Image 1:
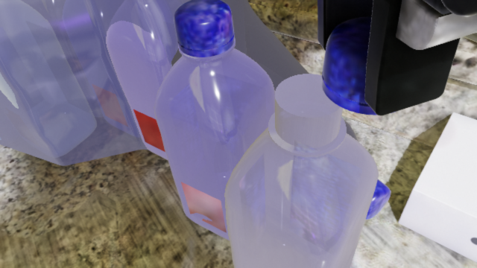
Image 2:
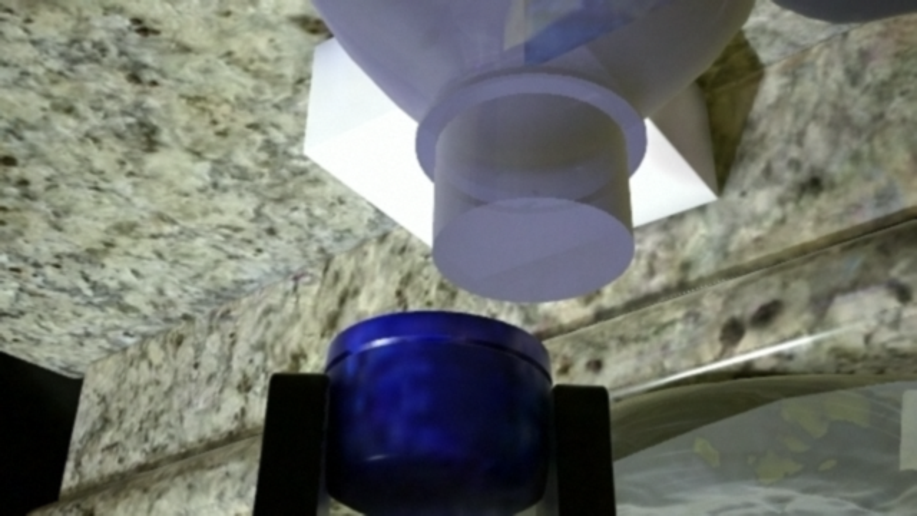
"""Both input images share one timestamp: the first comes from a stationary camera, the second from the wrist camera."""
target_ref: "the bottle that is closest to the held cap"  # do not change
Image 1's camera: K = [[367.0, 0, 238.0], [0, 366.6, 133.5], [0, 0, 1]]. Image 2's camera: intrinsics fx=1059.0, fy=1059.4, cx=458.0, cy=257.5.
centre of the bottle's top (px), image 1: (309, 93)
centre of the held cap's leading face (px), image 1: (366, 85)
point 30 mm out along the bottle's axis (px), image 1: (315, 20)
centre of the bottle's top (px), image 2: (532, 255)
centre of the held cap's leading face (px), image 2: (439, 362)
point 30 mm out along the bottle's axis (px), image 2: (539, 480)
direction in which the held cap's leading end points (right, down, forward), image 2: [0.03, -0.86, 0.51]
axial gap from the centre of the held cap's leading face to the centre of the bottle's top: 8.2 mm
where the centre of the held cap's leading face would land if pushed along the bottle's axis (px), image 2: (440, 309)
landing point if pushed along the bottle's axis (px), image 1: (362, 103)
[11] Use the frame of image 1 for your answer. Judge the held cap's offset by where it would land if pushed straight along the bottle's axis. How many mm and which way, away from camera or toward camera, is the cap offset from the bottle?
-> 1.8 mm toward the camera.
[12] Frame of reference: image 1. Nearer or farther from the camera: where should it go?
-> farther
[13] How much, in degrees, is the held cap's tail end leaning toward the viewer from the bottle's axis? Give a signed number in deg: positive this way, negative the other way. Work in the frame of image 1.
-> 1
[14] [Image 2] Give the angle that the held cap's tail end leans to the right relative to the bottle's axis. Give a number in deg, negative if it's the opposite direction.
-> -1
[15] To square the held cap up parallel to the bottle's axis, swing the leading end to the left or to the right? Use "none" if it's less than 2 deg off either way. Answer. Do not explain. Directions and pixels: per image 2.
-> none
